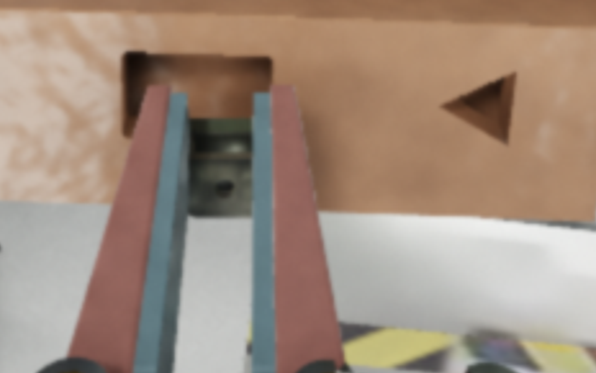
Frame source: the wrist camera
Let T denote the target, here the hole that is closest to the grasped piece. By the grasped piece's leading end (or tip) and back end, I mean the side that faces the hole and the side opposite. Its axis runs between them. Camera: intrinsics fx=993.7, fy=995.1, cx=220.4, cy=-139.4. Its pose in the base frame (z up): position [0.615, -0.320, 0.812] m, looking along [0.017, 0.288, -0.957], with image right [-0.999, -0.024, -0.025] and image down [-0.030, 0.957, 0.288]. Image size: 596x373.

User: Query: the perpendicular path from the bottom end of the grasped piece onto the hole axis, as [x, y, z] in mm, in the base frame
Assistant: [3.4, -8.0, 0.0]

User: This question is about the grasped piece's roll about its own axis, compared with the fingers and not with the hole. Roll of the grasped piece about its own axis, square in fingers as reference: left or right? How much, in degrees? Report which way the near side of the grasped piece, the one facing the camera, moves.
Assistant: 1° left

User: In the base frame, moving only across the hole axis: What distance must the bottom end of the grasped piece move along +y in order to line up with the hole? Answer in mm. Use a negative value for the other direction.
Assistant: -8

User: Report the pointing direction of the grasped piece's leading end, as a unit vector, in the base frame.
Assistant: [-0.01, 0.01, -1.00]

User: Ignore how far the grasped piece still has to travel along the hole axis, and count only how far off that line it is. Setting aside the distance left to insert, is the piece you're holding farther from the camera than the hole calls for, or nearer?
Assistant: Farther

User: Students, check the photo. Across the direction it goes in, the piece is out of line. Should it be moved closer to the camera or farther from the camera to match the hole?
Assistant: Closer

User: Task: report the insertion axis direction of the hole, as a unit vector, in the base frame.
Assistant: [0.00, 0.00, -1.00]

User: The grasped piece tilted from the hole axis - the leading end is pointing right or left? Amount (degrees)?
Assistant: 1° right

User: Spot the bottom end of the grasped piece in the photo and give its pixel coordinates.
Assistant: (212, 147)

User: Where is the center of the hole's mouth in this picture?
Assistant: (196, 98)

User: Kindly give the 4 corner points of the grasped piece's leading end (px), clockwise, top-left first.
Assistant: (150, 118), (272, 117), (273, 176), (154, 177)

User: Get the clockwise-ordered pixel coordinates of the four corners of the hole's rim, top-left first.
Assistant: (121, 51), (273, 56), (269, 143), (121, 137)

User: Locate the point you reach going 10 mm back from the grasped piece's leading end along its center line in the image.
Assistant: (210, 178)

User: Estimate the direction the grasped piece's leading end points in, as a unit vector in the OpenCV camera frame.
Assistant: [0.03, -0.28, 0.96]

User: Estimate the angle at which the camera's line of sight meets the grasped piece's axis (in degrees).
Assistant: 33

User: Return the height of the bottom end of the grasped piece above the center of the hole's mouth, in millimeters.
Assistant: 5

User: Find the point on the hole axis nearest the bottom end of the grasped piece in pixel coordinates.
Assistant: (195, 110)

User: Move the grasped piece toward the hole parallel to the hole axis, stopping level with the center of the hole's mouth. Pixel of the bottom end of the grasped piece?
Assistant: (213, 134)
